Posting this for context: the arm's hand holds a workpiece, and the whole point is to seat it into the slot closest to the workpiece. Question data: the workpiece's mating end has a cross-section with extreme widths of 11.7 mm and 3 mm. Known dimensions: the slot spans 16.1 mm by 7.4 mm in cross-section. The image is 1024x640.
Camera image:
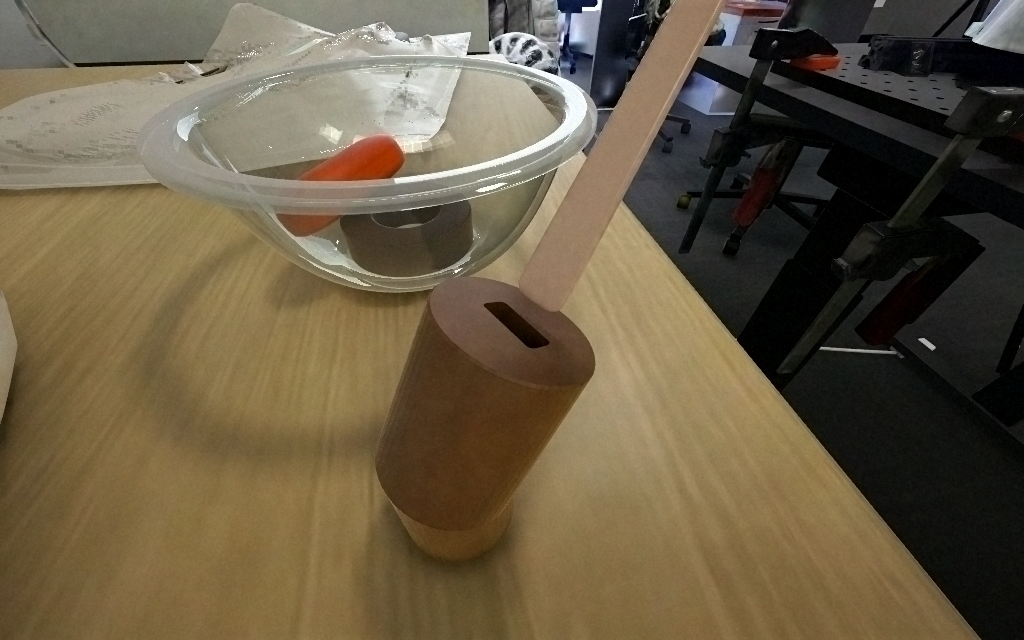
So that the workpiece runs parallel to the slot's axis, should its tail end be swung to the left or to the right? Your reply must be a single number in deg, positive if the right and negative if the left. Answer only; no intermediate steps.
-2

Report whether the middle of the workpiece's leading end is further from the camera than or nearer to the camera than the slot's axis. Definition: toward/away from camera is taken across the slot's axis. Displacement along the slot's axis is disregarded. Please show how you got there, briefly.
Leading end at [536, 302], slot at [516, 323]
Gap along the axis ≈ 4.8 mm
Pushed straight in, it lands at [527, 319]
Its miss has a component of 8.4 px further from the camera
Scale that way ≈ 2.04 px/mm
Offset = 8.4 / 2.04 = 4.1 mm
Answer: Further

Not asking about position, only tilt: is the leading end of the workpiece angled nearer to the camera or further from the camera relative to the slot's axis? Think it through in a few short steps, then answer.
If it were straight, the workpiece would be seen about 67° from end-on
It's seen about 70° from end-on
Its tail end leans 70 - 67 = 3° further from the camera, so its leading end points nearer to the camera
Answer: Nearer

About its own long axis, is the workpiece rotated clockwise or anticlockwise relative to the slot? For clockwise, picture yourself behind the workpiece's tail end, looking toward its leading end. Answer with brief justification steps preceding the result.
Across its leading end, its midline runs from [517, 289] to [556, 315]
Matched to the slot, that would run from [520, 288] to [553, 316]
So it's rolled about 14° anticlockwise
Answer: Anticlockwise
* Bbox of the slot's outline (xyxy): [481, 301, 552, 349]
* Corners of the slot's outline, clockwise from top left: [481, 303], [503, 301], [552, 344], [530, 349]
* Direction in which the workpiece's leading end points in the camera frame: [-0.42, 0.81, 0.41]
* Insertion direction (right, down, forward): [-0.39, 0.80, 0.46]
